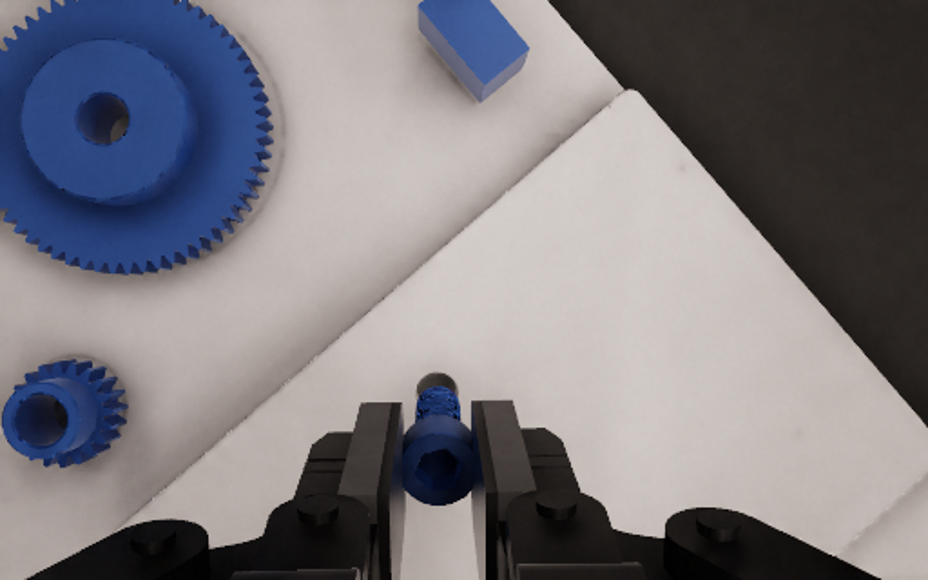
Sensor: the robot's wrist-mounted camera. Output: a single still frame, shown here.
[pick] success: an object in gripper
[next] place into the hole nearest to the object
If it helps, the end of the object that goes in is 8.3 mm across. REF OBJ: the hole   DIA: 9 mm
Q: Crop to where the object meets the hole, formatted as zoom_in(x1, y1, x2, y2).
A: zoom_in(330, 300, 520, 490)
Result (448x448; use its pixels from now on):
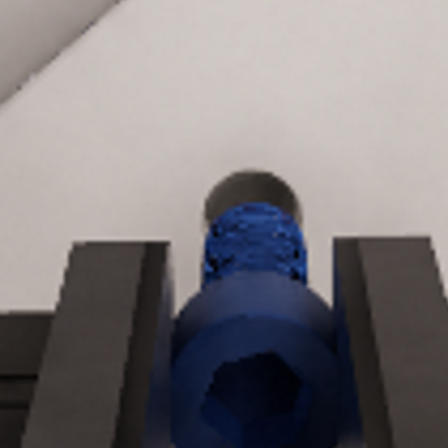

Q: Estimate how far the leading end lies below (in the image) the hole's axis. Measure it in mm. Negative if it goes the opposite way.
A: 0

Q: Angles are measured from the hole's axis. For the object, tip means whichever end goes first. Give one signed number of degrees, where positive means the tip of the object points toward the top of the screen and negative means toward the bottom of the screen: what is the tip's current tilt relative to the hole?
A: 16

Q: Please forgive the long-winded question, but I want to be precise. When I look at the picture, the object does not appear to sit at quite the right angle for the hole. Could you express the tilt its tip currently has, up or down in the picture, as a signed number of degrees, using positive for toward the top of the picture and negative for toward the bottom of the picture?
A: +16°
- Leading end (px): (254, 249)
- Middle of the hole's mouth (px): (251, 220)
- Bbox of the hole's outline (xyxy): [201, 170, 301, 271]
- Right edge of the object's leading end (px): (306, 249)
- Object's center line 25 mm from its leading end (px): (251, 383)
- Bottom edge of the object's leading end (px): (254, 298)
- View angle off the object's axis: 22 degrees
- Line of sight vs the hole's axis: 5 degrees
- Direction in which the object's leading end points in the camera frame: [-0.02, -0.25, 0.97]

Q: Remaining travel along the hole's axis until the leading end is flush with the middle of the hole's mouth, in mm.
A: Can't tell exactly when looking along the axis: roughly 15 to 37 mm. A side view would settle it.
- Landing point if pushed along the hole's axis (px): (251, 222)
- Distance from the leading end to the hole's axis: 0 mm
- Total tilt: 16 degrees
